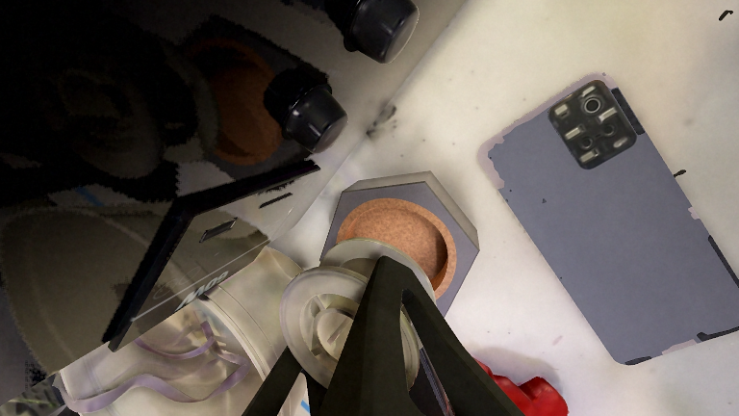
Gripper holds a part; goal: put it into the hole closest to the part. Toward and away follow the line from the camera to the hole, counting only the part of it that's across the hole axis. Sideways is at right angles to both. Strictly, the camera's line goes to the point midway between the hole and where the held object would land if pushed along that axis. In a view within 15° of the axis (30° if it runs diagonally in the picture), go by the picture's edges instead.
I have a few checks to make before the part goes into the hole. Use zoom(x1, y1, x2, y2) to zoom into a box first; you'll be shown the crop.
zoom(300, 186, 530, 416)
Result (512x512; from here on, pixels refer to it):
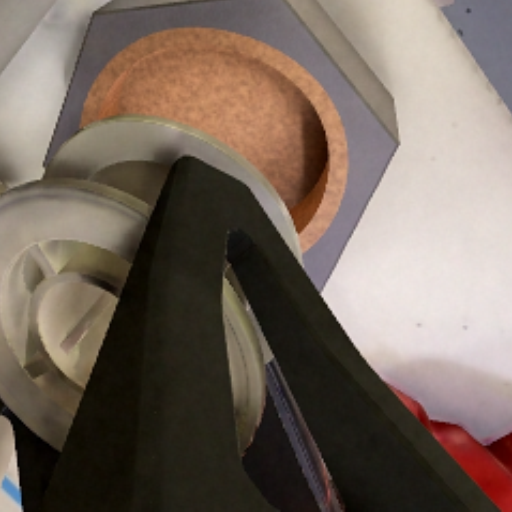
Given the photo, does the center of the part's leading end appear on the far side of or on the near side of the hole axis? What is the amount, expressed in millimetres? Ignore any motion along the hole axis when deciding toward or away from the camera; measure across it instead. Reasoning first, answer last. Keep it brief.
Leading end at [162, 248], hole at [207, 156]
Gap along the axis ≈ 38.6 mm
Pushed straight in, it lands at [200, 168]
Its miss has a component of 14.0 px to the far side
Scale that way ≈ 3.59 px/mm
Offset = 14.0 / 3.59 = 3.9 mm
=> far side, 3.9 mm
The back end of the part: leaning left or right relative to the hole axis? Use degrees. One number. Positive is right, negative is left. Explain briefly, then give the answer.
Leading end at [162, 248]
30 mm back along its center line: [88, 335]
If it were straight, that would be at [117, 342]
The difference has a component of 29.3 px left
At about 6.08 px/mm, that's 29.3 / 6.08 = 4.8 mm
Its back end leans asin(4.8 / 30) = 9° that way, so its leading end points right
=> -9
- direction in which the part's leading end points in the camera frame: [0.42, -0.25, 0.87]
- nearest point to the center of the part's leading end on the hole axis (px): [171, 234]
